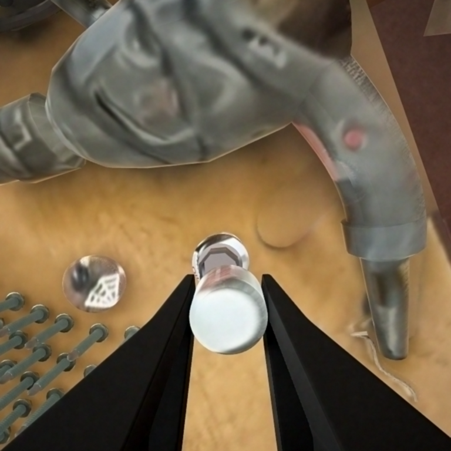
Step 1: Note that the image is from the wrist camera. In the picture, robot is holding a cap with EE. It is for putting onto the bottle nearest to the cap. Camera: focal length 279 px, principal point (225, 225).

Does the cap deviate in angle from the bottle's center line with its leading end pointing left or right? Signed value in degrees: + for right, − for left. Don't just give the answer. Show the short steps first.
Leading end at (228, 297)
20 mm back along its center line: (228, 319)
If it were straight, that would be at (229, 315)
The difference has a component of 0.7 px left
At about 3.07 px/mm, that's 0.7 / 3.07 = 0.2 mm
Its tail end leans asin(0.2 / 20) = 1° that way, so its leading end points right
Final answer: 1

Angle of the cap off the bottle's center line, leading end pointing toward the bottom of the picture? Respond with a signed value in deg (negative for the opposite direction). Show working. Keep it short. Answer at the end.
Leading end at (228, 297)
20 mm back along its center line: (228, 319)
If it were straight, that would be at (229, 315)
The difference has a component of 4.4 px toward the bottom of the picture
At about 3.05 px/mm, that's 4.4 / 3.05 = 1.4 mm
Its tail end leans asin(1.4 / 20) = 4° that way, so its leading end points toward the top of the picture
Final answer: -4

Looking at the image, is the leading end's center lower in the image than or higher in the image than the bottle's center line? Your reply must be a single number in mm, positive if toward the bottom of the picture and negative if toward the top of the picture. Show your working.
Leading end at (228, 297), bottle at (219, 271)
Gap along the axis ≈ 28.9 mm
Pushed straight on, it lands at (228, 281)
Its miss has a component of 10.8 px toward the bottom of the picture
Scale that way ≈ 1.99 px/mm
Offset = 10.8 / 1.99 = 5.4 mm
Final answer: 5.4
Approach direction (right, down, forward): [0.01, -0.02, 1.00]
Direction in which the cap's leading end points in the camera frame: [0.02, -0.09, 1.00]
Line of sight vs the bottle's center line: 11°
